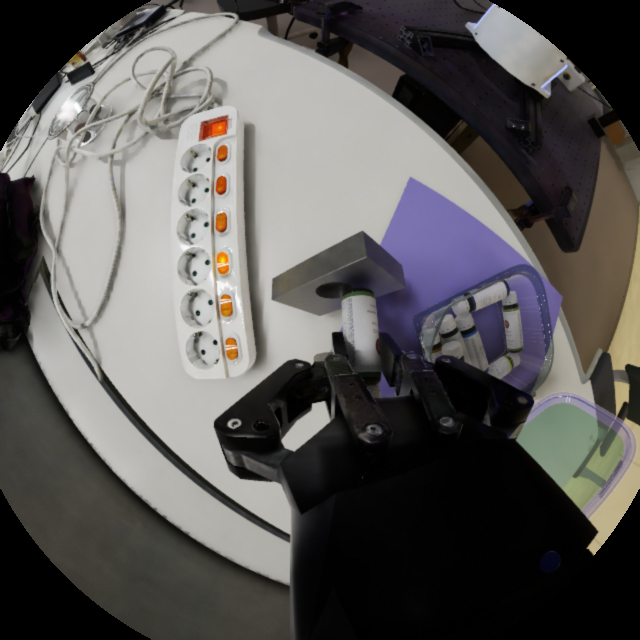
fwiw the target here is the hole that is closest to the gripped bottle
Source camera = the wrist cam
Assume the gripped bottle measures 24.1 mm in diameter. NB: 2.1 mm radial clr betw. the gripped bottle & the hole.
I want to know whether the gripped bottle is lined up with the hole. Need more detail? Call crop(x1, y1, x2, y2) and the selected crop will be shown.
crop(310, 230, 470, 390)
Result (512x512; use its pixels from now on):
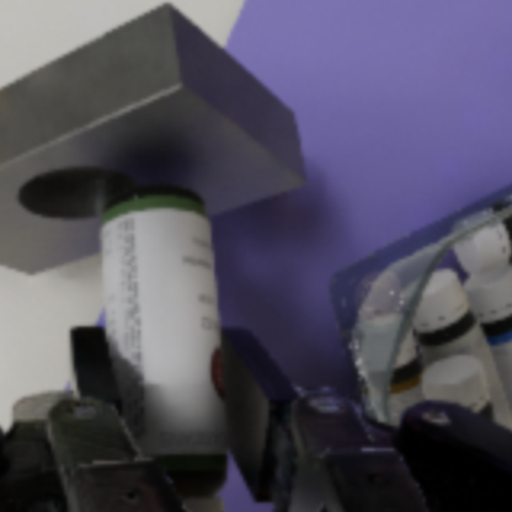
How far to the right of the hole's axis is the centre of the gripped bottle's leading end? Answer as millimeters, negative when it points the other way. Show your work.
Leading end at (153, 201), hole at (78, 194)
Gap along the axis ≈ 5.2 mm
Pushed straight in, it lands at (151, 181)
Its miss has a component of 73.3 px to the right
Scale that way ≈ 4.38 px/mm
Offset = 73.3 / 4.38 = 16.7 mm
Answer: 16.7
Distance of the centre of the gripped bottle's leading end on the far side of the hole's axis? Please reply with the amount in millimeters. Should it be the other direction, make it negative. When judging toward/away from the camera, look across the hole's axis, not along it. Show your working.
Leading end at (153, 201), hole at (78, 194)
Gap along the axis ≈ 5.2 mm
Pushed straight in, it lands at (151, 181)
Its miss has a component of 8.0 px nearer to the camera
Scale that way ≈ 1.87 px/mm
Offset = 8.0 / 1.87 = 4.3 mm
Answer: -4.3
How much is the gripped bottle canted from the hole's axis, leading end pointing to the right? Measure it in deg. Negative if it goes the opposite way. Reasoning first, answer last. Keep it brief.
Leading end at (153, 201)
50 mm back along its center line: (168, 426)
If it were straight, that would be at (173, 426)
The difference has a component of 4.8 px to the left
At about 4.86 px/mm, that's 4.8 / 4.86 = 1.0 mm
Its rear end leans asin(1.0 / 50) = 1° that way, so its leading end points to the right
Answer: 1
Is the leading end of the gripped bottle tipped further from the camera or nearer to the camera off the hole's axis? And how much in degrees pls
1° nearer
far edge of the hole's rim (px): (83, 218)
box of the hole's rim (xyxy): [17, 166, 139, 219]
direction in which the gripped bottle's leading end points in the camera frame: [-0.02, -0.95, 0.31]
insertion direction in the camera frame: [-0.04, -0.95, 0.32]
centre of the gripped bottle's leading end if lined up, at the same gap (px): (80, 215)
